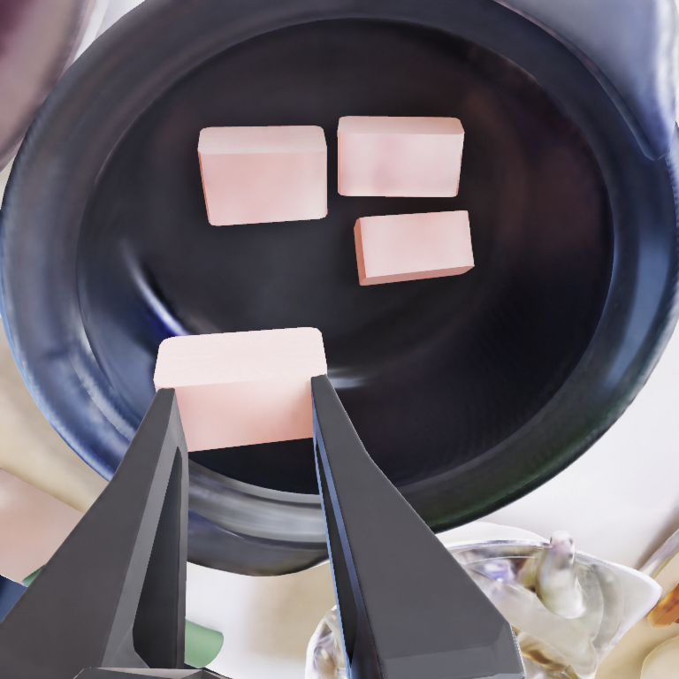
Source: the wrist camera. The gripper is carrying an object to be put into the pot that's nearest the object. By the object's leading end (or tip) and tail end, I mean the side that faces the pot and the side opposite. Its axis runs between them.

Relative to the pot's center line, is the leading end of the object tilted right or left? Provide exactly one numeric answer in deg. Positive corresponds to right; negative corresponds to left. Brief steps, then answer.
Leading end at [245, 363]
10 mm back along its center line: [245, 389]
If it were straight, that would be at [245, 389]
The difference has a component of 0.6 px right
At about 4.14 px/mm, that's 0.6 / 4.14 = 0.1 mm
Its tail end leans asin(0.1 / 10) = 1° that way, so its leading end points left
So: -1
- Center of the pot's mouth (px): [351, 331]
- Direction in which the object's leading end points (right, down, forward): [-0.12, -0.59, 0.80]
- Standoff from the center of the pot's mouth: 10.9 mm
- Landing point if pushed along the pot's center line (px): [246, 339]
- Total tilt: 1 degree
